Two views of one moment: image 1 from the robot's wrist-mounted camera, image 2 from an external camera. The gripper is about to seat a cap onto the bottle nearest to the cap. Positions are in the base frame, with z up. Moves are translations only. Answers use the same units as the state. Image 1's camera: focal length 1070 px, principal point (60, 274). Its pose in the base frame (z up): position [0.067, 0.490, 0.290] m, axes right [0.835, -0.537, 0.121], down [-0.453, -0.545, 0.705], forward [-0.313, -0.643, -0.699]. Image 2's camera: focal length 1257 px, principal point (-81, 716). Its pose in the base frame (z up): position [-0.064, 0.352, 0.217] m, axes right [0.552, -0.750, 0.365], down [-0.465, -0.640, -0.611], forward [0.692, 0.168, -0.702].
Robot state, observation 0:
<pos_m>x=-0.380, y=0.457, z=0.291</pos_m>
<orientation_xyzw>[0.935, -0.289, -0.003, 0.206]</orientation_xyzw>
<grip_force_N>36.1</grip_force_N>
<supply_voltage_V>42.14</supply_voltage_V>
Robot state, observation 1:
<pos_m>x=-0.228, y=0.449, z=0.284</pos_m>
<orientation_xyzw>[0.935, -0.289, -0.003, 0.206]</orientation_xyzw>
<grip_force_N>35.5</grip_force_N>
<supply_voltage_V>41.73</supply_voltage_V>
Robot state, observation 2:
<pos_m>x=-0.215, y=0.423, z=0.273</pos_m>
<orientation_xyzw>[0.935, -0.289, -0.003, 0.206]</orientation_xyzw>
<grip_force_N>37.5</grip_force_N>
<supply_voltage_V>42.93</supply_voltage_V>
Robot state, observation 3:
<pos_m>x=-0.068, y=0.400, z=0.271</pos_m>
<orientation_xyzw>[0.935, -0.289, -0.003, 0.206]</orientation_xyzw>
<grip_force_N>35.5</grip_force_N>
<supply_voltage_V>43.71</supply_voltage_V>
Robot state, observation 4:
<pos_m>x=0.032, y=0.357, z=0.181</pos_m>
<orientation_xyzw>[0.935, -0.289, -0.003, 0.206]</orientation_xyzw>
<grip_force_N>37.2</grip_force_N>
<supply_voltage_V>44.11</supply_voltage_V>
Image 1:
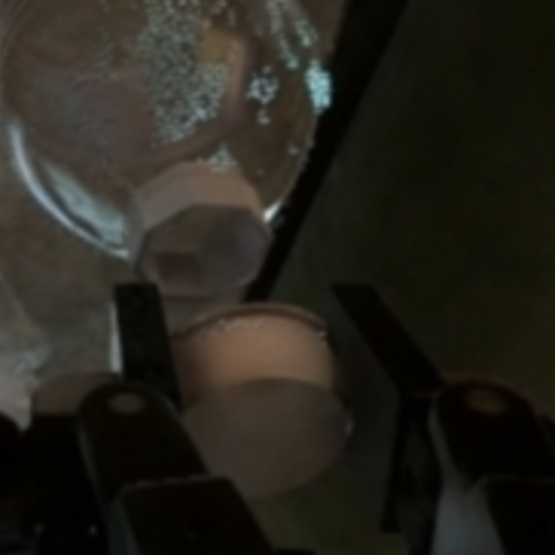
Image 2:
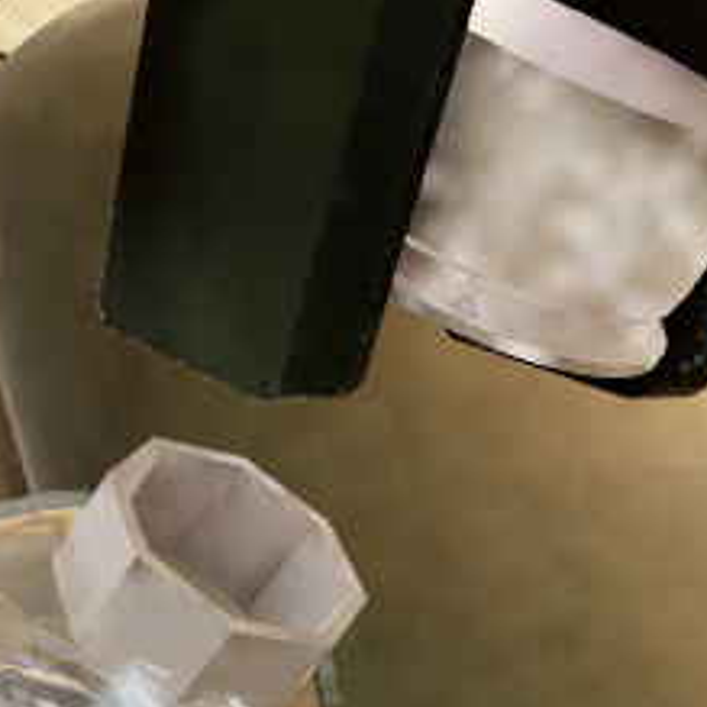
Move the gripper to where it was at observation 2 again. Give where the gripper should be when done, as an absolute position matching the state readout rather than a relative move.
x=-0.215, y=0.423, z=0.273
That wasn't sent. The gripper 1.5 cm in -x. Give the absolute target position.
x=0.017, y=0.357, z=0.181
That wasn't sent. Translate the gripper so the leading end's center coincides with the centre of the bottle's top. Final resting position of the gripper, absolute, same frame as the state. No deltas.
x=0.031, y=0.357, z=0.154
